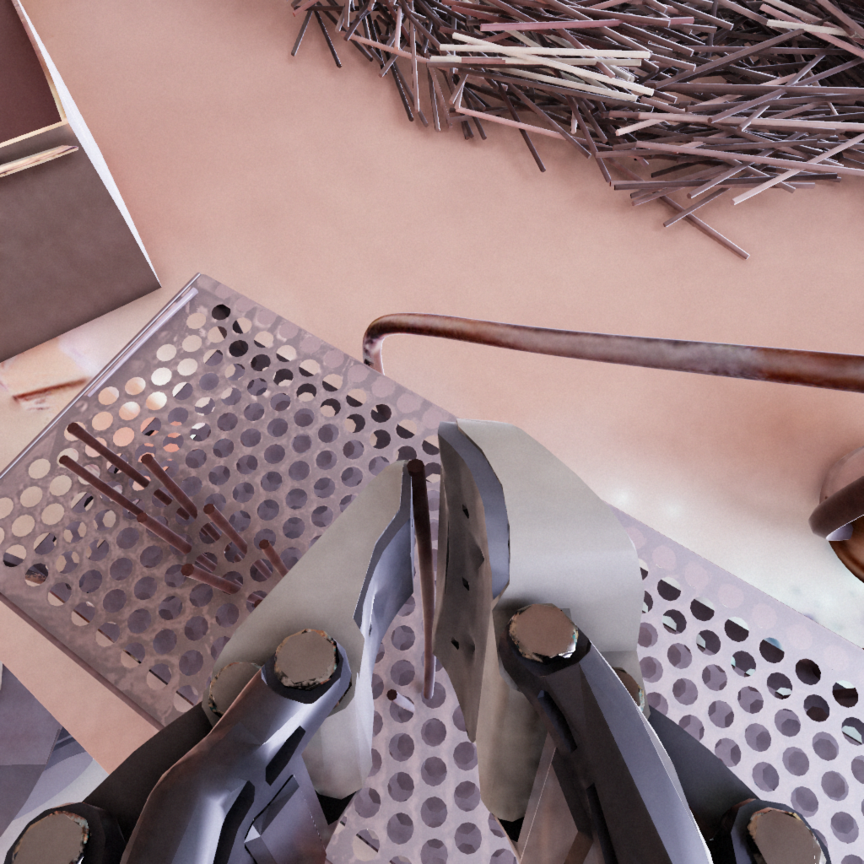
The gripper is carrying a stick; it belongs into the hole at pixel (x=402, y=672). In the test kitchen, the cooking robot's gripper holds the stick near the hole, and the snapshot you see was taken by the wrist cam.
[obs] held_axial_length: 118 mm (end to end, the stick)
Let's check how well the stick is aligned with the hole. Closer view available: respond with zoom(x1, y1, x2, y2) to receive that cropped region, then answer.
zoom(360, 640, 490, 770)
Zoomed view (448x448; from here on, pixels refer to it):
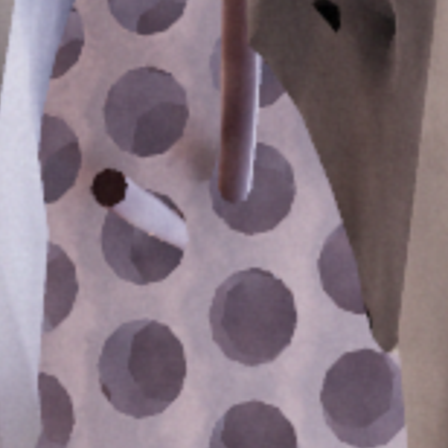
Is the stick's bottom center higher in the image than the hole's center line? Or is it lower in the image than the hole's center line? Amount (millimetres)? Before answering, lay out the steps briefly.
Bottom at [234, 187], hole at [146, 111]
Gap along the axis ≈ 3.8 mm
Pushed straight in, it lands at [235, 190]
Its miss has a component of 78.8 px toward the bottom of the picture
Scale that way ≈ 11.5 px/mm
Offset = 78.8 / 11.5 = 6.9 mm
=> Lower, 6.9 mm
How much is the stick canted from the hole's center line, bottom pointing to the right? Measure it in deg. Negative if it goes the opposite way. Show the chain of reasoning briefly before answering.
Bottom at [234, 187]
30 mm back along its center line: [227, 61]
If it were straight, that would be at [224, 168]
The difference has a component of 2.5 px to the right
At about 12.55 px/mm, that's 2.5 / 12.55 = 0.2 mm
Its tail end leans asin(0.2 / 30) = 0° that way
=> 0
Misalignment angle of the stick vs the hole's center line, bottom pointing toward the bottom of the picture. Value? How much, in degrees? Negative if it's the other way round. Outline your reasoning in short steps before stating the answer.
Bottom at [234, 187]
30 mm back along its center line: [227, 61]
If it were straight, that would be at [224, 168]
The difference has a component of 108.5 px toward the top of the picture
At about 13.37 px/mm, that's 108.5 / 13.37 = 8.1 mm
Its tail end leans asin(8.1 / 30) = 16° that way, so its bottom points toward the bottom of the picture
=> 16
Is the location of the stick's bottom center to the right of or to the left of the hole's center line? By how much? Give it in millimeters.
Right, 8.5 mm
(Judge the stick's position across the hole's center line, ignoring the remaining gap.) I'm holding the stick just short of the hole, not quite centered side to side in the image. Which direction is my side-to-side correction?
Leftward.
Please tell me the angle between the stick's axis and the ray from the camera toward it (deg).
18 deg
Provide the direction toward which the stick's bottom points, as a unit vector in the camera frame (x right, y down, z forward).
[0.01, 0.65, 0.76]
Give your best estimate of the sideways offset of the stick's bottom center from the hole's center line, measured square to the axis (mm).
10.9 mm
